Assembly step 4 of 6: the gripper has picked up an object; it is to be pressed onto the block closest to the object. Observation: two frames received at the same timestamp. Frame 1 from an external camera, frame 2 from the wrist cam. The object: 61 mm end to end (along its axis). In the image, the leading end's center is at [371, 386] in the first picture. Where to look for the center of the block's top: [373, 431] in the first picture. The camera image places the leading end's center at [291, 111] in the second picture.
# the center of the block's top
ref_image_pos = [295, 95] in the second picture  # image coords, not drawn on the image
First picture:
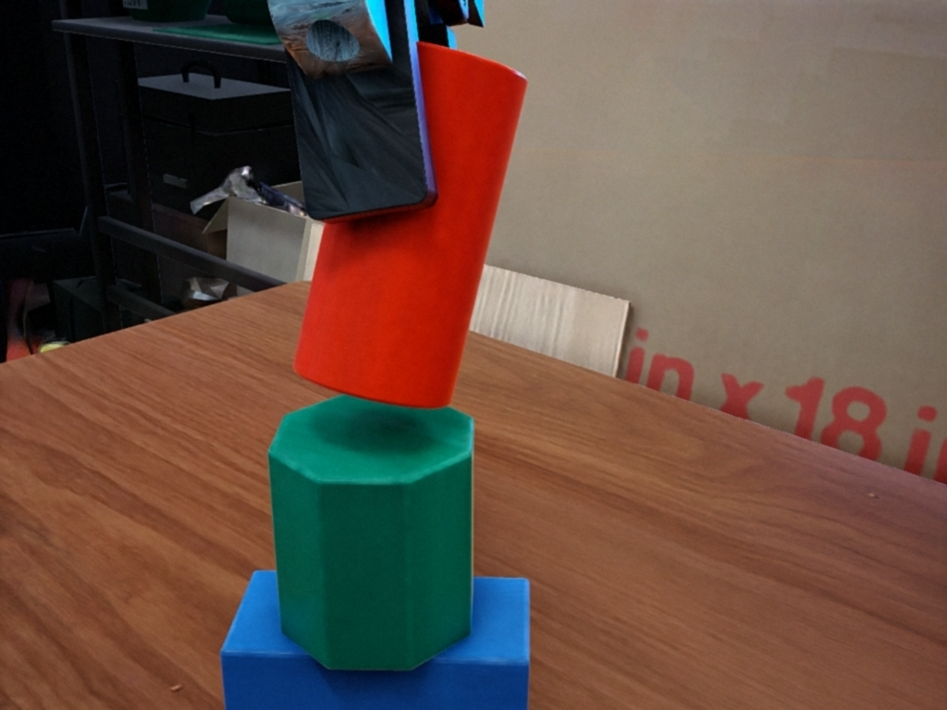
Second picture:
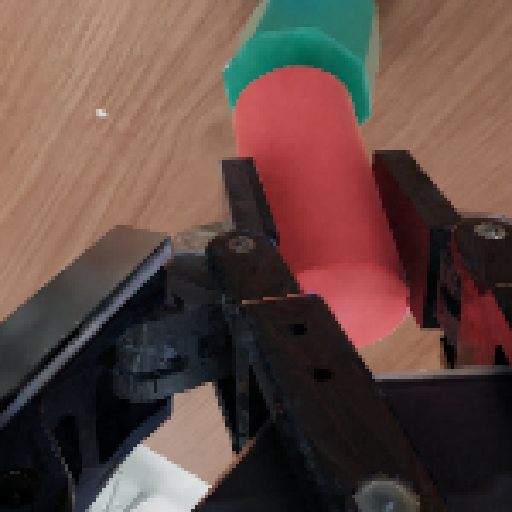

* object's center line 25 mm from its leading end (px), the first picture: [402, 254]
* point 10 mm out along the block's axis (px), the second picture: [289, 113]
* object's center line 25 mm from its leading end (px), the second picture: [306, 182]
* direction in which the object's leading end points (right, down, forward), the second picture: [-0.03, -0.67, 0.74]
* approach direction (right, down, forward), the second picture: [0.27, -0.52, 0.81]
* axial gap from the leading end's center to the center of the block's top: 9.1 mm
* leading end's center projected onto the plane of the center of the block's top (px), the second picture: [296, 94]
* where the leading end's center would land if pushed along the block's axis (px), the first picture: [373, 431]
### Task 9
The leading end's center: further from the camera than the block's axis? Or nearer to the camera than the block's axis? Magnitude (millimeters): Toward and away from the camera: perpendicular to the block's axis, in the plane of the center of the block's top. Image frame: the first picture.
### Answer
0.3 mm further
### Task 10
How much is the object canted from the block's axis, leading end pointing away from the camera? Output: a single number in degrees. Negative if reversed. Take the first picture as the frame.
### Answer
-12.9
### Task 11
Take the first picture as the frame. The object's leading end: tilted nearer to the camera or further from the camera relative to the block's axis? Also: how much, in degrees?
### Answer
12.9° nearer
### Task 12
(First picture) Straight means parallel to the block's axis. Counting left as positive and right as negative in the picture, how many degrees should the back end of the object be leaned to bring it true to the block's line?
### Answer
14.8°
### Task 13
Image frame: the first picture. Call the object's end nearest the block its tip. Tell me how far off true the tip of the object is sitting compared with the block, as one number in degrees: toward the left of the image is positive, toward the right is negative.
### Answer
14.8°
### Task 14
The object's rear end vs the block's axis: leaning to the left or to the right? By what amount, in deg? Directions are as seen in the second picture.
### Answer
18.2° right
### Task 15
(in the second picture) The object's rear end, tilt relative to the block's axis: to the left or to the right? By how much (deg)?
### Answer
18.2° right
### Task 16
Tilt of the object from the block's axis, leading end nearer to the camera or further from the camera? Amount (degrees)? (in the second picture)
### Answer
7.3° nearer
